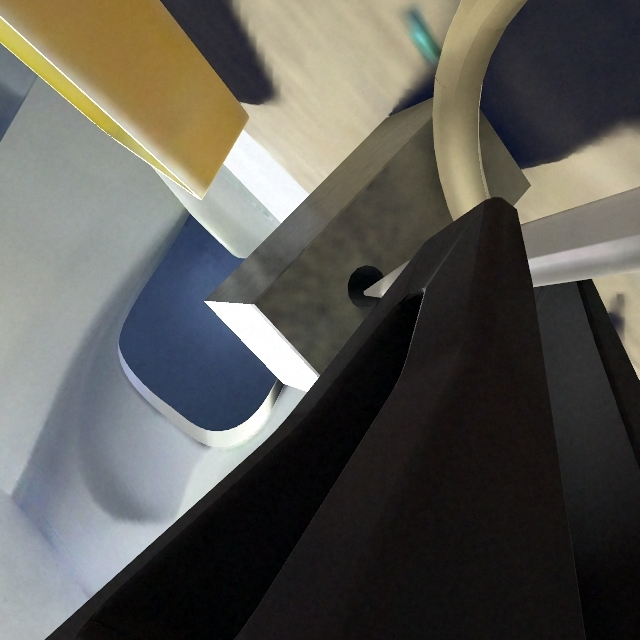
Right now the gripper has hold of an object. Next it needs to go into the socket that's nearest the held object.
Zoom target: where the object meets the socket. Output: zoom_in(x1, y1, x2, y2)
zoom_in(300, 240, 400, 340)
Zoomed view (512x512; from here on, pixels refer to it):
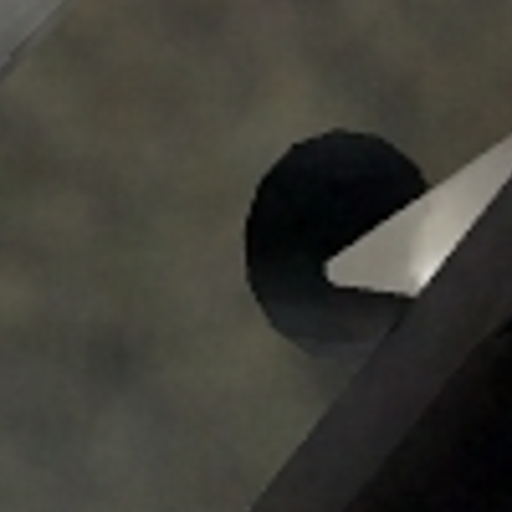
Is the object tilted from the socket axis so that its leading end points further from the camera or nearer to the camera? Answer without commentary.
further
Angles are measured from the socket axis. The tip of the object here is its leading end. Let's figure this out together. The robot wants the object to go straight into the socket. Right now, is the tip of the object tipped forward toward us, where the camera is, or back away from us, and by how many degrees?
Back away from us, 5 degrees.
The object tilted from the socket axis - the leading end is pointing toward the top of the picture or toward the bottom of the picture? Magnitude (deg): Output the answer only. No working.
6 degrees down
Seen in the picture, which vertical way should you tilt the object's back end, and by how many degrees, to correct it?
Down, 6°
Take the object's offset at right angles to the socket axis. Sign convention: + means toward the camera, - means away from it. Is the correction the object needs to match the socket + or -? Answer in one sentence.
The correction is -.
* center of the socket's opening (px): [345, 245]
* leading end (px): [338, 270]
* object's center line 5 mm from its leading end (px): [399, 256]
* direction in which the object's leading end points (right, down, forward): [-0.36, 0.06, 0.93]
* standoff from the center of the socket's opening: 2.9 mm
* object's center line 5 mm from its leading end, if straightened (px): [409, 272]
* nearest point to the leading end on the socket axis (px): [385, 246]
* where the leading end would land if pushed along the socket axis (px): [299, 270]
